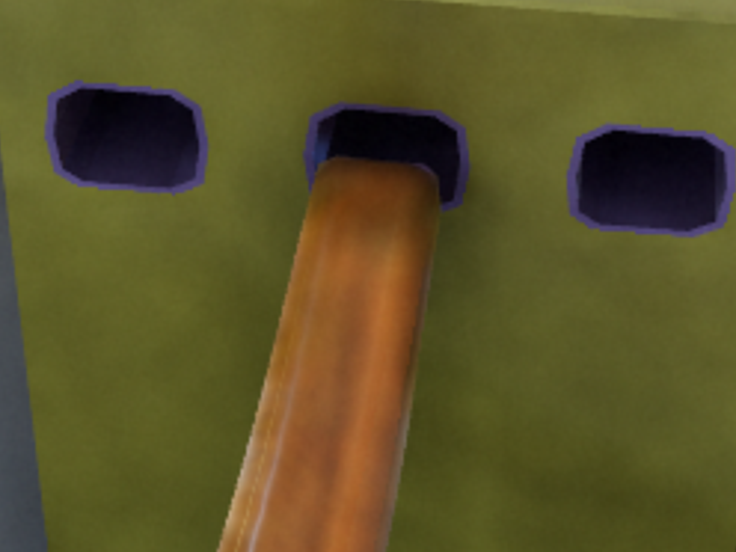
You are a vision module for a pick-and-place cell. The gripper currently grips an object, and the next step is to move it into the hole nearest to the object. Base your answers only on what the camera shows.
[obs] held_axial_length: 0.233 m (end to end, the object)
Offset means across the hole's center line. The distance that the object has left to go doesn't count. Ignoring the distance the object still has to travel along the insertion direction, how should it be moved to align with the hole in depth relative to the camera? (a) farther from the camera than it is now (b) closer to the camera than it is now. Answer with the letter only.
b
